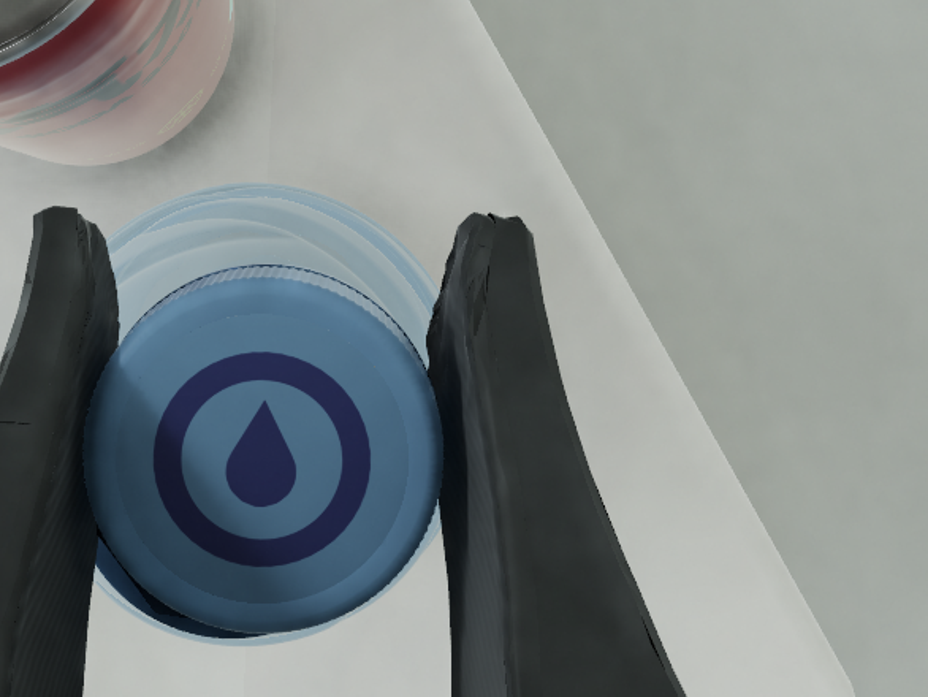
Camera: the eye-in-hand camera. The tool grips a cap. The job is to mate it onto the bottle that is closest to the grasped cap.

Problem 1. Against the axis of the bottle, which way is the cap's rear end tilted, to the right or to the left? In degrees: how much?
left, 1 deg
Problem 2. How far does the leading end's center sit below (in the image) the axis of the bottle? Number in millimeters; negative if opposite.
-6.7
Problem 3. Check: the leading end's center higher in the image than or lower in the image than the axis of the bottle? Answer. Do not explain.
higher
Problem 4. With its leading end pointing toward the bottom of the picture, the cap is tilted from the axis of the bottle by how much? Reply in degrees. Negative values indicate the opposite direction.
-3
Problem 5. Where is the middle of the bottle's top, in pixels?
[224, 498]
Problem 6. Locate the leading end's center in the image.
[267, 432]
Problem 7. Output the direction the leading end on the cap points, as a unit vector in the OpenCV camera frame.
[0.04, -0.09, 1.00]
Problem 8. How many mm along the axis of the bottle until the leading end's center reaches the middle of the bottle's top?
Hard to tell when looking along the axis: probably 0 to 13 mm. A side view would help.
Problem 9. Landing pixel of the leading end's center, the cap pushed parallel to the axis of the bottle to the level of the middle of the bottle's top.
[268, 427]
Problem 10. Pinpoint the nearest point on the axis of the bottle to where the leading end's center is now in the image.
[222, 504]
